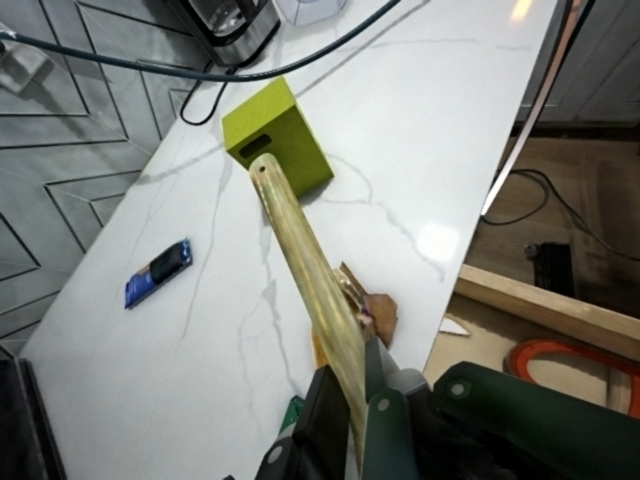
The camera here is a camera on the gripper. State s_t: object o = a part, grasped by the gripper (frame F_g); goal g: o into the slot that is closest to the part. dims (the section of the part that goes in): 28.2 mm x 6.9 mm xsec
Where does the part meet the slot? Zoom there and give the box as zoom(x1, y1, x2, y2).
zoom(190, 120, 330, 260)
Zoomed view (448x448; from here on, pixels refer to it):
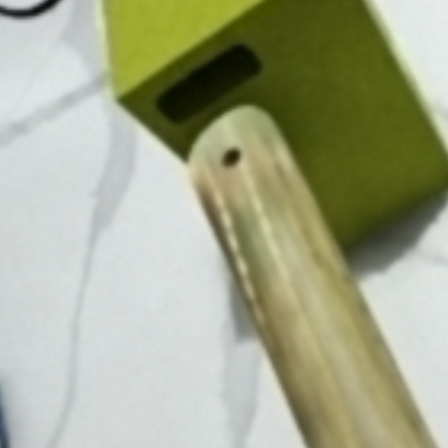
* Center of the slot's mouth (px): [207, 84]
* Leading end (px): [220, 126]
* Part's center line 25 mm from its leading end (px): [247, 182]
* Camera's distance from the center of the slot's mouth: 21.4 cm
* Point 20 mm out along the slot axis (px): [218, 131]
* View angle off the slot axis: 35°
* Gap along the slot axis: 12.3 mm
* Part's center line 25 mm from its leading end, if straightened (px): [235, 188]
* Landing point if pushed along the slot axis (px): [214, 98]
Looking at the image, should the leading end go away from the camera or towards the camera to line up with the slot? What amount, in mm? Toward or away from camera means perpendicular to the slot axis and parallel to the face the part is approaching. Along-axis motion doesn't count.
4.6 mm towards
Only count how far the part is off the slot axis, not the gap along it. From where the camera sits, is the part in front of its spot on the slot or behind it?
behind
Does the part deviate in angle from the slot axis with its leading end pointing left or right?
Left
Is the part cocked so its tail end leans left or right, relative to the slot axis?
Right
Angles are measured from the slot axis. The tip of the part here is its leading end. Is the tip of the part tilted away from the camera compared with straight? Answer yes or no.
yes
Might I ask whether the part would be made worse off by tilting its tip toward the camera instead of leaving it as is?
No
